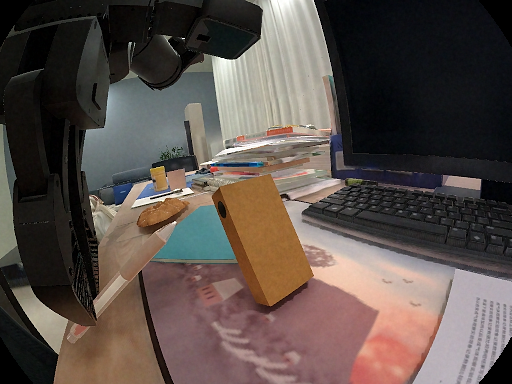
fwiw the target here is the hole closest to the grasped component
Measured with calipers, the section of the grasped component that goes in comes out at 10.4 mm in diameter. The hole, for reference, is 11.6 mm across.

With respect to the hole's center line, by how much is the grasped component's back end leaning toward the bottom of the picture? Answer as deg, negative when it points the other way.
27.1
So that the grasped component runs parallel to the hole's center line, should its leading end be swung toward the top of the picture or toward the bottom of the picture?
Down
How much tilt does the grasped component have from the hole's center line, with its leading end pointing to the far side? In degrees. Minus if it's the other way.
-12.6
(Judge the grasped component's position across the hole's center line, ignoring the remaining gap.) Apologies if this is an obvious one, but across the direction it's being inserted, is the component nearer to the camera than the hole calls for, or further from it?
nearer
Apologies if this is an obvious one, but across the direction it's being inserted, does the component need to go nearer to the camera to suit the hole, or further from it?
further
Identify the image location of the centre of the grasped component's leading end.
(175, 221)
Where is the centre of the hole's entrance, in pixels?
(221, 209)
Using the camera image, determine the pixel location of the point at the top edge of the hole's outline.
(219, 202)
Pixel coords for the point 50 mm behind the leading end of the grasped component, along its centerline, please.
(125, 274)
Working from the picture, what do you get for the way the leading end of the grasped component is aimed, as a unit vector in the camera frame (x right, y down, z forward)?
[0.66, -0.68, 0.33]
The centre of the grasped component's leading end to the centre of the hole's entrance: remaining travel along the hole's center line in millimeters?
35.2 mm
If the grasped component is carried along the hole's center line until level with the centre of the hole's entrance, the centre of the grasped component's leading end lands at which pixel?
(223, 206)
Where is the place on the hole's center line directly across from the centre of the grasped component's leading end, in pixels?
(175, 224)
